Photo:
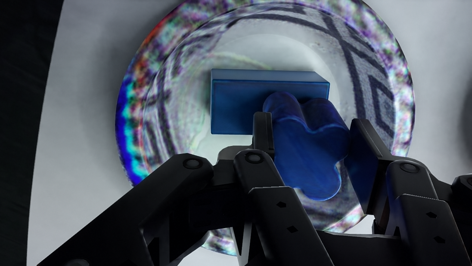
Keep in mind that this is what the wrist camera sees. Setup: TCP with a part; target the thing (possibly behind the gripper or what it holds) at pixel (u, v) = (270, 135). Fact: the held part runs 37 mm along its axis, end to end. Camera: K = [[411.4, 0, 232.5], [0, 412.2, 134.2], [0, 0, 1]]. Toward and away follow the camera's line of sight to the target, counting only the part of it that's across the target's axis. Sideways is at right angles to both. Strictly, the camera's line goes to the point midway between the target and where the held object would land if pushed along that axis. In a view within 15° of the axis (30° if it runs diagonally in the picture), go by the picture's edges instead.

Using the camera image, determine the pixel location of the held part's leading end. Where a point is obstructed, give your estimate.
[294, 128]

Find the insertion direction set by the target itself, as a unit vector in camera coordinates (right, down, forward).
[-0.07, -0.34, 0.94]

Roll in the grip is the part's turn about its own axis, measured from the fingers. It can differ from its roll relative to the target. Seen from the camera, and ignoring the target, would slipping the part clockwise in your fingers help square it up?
No

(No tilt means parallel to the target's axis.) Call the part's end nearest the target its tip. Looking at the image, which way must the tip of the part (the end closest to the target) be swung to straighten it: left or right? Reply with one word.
left

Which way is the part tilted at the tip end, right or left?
Right

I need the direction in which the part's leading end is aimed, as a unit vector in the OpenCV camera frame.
[0.03, -0.38, 0.92]

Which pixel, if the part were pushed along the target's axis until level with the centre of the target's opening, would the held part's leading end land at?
[293, 127]

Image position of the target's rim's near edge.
[206, 20]

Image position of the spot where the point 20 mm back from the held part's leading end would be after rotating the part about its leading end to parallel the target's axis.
[304, 143]

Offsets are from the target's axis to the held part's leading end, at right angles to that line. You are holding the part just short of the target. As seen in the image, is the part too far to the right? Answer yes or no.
Yes

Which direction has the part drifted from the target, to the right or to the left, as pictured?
It has drifted to the right.
